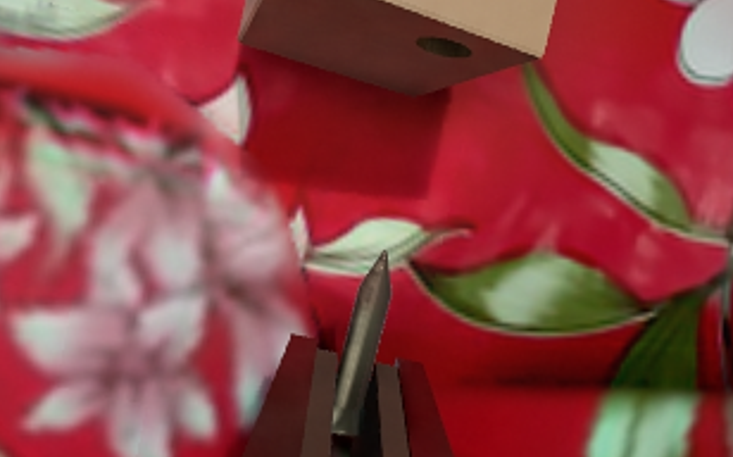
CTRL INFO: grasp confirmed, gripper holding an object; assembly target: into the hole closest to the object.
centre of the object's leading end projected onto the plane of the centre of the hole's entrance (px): [431, 45]
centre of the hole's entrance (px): [443, 47]
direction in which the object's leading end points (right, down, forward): [0.25, -0.97, -0.05]
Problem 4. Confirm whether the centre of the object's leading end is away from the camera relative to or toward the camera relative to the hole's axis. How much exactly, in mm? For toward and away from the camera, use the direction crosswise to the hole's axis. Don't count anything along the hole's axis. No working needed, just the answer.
0 mm
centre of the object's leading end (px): [385, 250]
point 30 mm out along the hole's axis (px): [393, 270]
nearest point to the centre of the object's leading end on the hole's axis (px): [397, 253]
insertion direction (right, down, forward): [0.22, -0.98, -0.03]
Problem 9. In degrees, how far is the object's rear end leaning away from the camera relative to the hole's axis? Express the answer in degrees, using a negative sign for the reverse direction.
+1
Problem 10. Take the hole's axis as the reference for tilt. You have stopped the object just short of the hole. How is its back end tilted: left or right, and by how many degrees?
Left, 2°
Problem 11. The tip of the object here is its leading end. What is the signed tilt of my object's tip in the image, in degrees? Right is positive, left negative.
2°
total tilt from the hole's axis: 2°
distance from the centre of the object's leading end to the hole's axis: 2 mm
